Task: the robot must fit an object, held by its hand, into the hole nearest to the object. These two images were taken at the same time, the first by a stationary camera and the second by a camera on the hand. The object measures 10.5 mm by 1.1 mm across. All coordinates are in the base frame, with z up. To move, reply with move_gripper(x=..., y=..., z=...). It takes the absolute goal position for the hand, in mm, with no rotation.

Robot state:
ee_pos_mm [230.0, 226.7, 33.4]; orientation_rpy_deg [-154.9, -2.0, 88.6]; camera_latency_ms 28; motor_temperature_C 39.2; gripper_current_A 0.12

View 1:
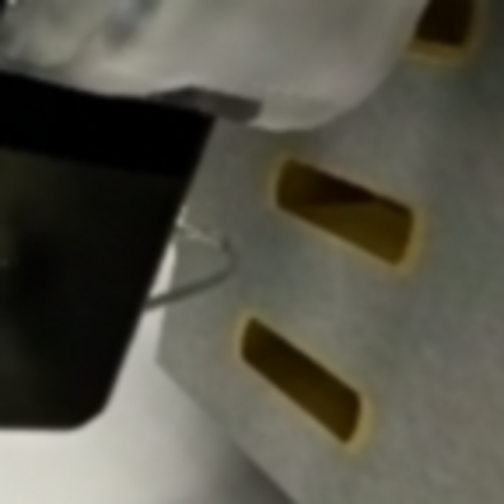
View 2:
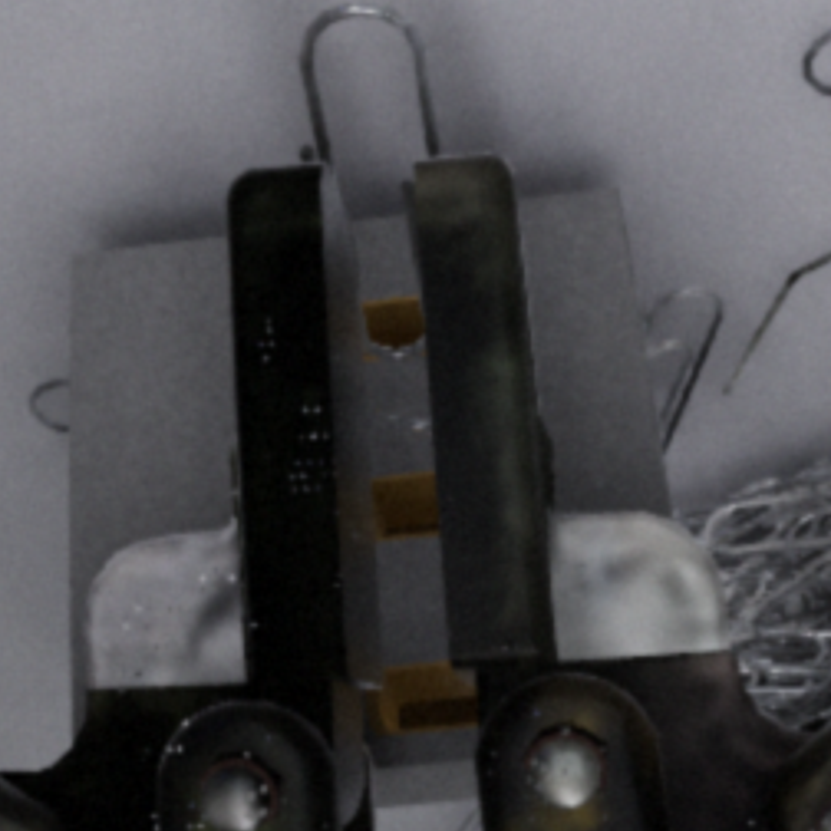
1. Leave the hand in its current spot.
move_gripper(x=230.0, y=226.7, z=33.4)
